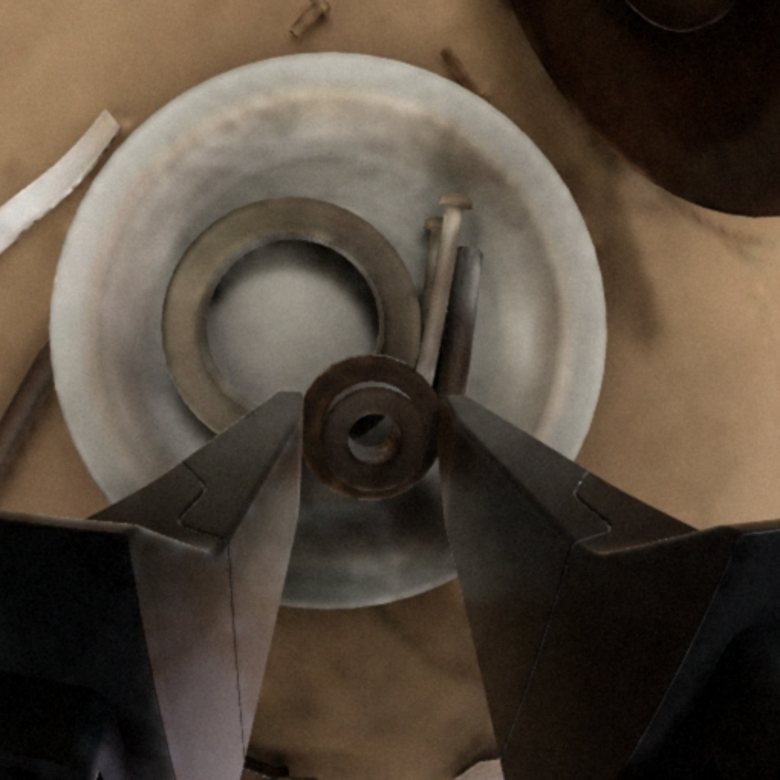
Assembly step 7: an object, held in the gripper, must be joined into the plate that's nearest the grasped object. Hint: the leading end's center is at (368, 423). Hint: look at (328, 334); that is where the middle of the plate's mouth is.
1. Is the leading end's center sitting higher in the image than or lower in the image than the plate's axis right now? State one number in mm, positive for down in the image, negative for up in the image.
16

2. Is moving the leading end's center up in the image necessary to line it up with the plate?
yes

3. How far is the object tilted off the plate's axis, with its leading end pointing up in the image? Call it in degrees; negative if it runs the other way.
0
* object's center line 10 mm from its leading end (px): (372, 434)
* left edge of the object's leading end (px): (297, 423)
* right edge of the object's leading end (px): (439, 422)
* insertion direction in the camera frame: [0.01, 0.00, 1.00]
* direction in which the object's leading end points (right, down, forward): [0.01, -0.01, 1.00]
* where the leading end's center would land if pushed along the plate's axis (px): (368, 422)
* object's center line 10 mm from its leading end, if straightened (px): (373, 433)
